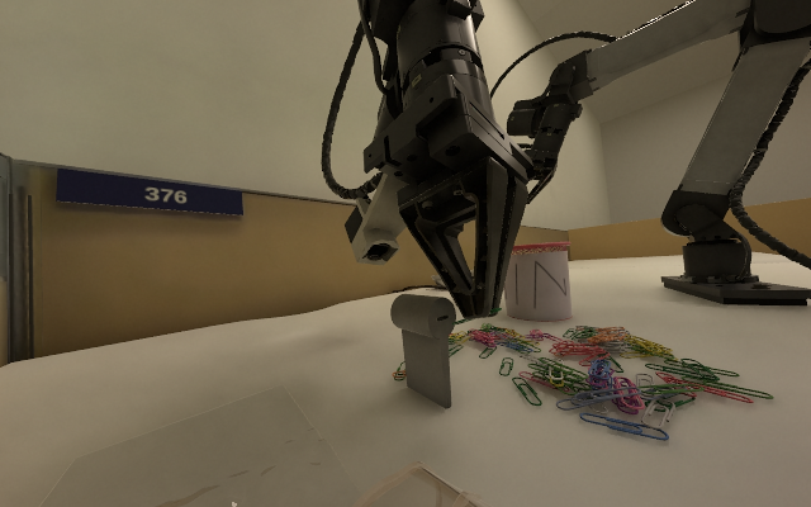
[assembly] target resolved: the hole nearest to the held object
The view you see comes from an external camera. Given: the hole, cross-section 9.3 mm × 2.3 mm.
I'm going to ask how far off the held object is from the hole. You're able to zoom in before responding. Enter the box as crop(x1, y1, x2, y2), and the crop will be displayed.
crop(410, 270, 540, 400)
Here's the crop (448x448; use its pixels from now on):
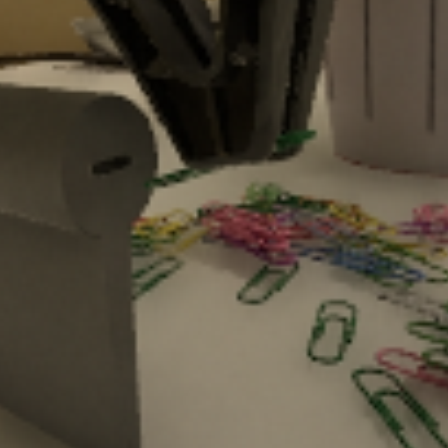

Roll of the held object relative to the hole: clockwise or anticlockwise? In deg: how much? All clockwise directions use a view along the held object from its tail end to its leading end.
Unclear from this view: probably between 30° clockwise and 1° anticlockwise. A closer look or another angle would help.

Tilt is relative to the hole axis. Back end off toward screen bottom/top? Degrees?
Toward screen top, 23°

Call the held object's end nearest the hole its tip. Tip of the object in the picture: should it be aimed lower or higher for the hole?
higher

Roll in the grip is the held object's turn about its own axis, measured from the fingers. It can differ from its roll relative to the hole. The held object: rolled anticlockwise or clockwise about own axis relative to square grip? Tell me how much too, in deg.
Unclear from this view: somewhere between 24° clockwise and 7° anticlockwise. I'd look again from closer, or from another side.

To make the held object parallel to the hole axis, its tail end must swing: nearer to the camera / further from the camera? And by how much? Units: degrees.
nearer, 1°

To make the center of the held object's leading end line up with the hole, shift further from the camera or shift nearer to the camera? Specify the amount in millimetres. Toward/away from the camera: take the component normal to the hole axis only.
nearer, 6.5 mm

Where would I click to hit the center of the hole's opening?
(111, 165)

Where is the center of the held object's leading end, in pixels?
(149, 186)

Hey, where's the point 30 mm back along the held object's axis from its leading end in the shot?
(307, 134)

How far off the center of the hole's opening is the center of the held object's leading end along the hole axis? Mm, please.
3.1 mm

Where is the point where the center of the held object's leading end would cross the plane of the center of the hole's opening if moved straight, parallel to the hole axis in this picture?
(135, 183)

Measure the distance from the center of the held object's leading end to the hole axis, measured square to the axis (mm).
6.9 mm
